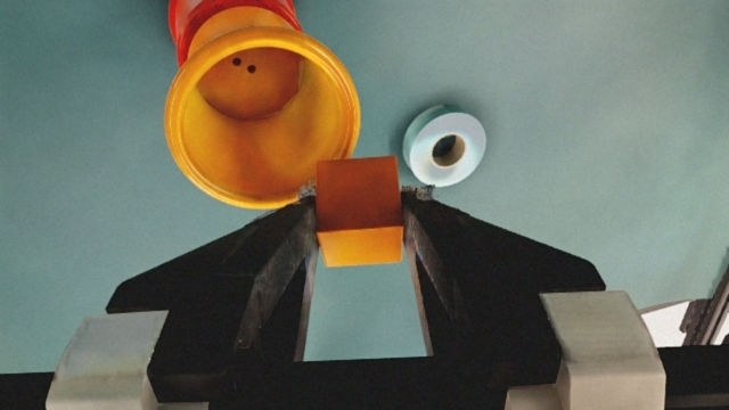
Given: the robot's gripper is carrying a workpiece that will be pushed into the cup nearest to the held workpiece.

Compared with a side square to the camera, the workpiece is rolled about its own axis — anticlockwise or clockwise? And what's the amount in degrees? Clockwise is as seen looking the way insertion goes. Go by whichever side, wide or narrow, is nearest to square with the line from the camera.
anticlockwise, 1.1°
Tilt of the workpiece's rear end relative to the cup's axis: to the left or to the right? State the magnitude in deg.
left, 18.7°
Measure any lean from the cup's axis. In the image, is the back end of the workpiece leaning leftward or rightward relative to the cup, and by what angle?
Leftward, 18.7°
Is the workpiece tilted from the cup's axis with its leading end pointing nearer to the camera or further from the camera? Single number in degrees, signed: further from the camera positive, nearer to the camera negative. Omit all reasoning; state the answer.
-22.7
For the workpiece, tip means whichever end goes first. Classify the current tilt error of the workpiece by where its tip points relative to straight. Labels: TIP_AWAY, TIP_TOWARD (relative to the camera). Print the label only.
TIP_TOWARD
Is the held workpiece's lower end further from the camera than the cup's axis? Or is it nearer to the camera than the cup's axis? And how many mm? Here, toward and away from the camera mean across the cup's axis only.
further, 25 mm
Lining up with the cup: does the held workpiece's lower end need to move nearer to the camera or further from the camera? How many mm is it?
nearer, 25 mm
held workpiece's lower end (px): (357, 179)
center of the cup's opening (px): (268, 128)
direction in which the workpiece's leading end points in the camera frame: [-0.05, -0.86, 0.50]
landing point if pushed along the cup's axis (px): (351, 167)
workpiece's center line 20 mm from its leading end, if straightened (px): (375, 212)
